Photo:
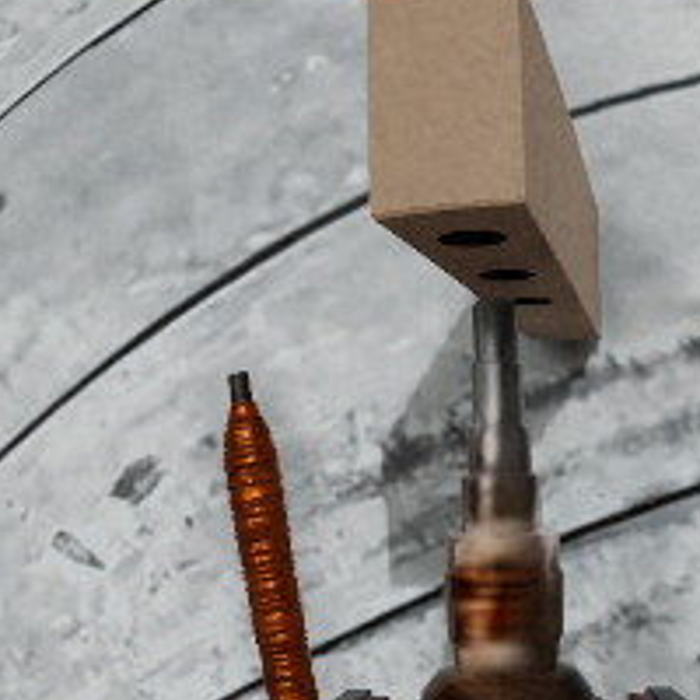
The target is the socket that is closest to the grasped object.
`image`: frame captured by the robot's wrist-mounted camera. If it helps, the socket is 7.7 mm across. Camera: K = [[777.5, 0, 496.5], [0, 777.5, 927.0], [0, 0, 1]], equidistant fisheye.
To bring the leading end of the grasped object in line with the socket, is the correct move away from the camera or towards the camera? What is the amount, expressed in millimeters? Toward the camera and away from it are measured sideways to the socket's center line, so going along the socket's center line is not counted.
Unclear from this view: somewhere between 1.0 mm towards and 9.0 mm away. A closer look or another angle would help.
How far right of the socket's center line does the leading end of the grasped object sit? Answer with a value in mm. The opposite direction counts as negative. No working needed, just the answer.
-1.7
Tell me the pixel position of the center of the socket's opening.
(506, 275)
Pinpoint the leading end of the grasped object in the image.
(494, 302)
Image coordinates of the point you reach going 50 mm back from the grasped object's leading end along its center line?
(506, 654)
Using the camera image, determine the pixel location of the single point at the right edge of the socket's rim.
(535, 274)
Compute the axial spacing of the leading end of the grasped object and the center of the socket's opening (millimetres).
4.9 mm
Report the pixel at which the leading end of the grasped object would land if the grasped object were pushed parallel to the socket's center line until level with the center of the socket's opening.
(493, 268)
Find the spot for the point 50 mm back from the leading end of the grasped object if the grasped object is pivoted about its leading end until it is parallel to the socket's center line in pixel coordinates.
(503, 653)
